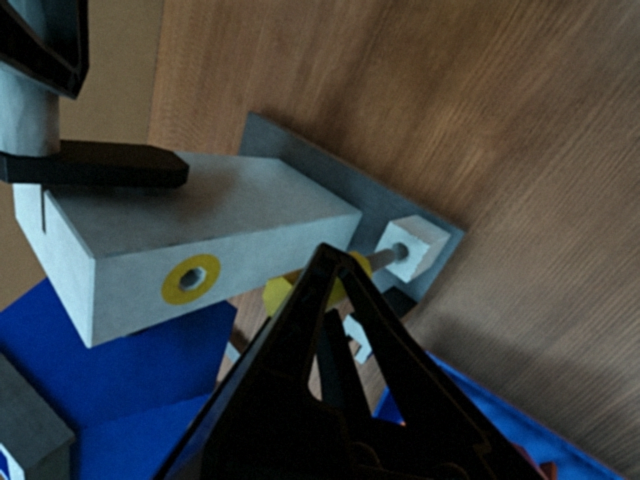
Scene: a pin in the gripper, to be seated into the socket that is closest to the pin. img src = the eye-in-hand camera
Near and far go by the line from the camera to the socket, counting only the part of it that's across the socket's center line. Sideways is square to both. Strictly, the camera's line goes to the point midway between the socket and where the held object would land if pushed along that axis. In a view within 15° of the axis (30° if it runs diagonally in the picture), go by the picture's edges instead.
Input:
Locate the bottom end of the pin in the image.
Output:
(392, 254)
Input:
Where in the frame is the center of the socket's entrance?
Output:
(398, 252)
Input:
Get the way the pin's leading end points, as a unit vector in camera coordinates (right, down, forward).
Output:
[0.61, -0.15, 0.78]
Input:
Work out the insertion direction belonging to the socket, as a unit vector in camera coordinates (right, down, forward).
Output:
[0.60, -0.15, 0.78]
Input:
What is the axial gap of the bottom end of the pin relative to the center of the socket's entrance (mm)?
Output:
11.1
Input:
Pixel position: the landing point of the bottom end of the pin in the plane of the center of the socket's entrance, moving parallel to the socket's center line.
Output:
(400, 250)
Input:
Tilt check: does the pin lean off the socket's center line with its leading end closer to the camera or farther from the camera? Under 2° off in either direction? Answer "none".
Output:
none
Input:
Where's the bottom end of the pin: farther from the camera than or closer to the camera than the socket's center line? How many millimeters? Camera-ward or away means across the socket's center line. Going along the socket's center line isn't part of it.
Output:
1.7 mm closer
